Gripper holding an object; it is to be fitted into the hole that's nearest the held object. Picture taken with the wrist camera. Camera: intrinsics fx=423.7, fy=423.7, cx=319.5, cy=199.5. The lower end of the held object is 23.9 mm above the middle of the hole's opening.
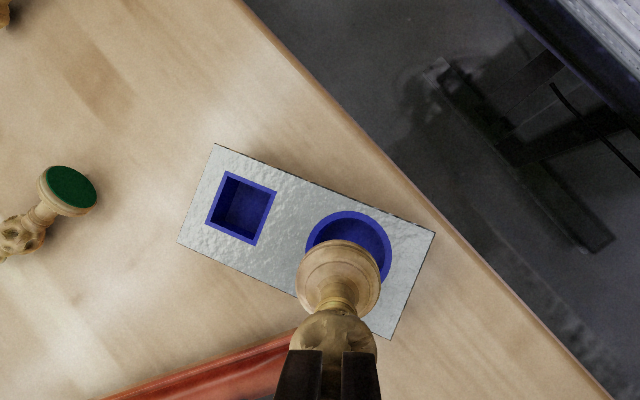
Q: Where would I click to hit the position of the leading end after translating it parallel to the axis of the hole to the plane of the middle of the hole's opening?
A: x=345, y=267

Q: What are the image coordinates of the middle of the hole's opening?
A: x=347, y=254

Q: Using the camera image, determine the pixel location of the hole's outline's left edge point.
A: x=311, y=253

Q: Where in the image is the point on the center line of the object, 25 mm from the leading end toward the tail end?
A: x=336, y=315

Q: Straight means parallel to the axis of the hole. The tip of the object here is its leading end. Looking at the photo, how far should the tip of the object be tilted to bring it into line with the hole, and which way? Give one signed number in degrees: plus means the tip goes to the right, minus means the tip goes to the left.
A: 6°

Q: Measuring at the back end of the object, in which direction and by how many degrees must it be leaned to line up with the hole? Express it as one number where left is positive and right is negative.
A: +6°

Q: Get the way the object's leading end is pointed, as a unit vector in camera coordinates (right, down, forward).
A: [0.06, -0.27, 0.96]

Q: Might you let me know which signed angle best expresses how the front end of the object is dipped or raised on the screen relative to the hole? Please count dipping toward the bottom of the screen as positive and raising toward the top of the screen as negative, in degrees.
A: -17°

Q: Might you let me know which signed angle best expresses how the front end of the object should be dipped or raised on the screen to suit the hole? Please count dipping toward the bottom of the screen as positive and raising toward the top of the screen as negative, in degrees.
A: +17°

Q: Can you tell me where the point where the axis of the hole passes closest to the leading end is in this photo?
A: x=340, y=261

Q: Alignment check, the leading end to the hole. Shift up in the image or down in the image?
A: up

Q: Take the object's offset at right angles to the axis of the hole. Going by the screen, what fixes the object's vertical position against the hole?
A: Bring it higher
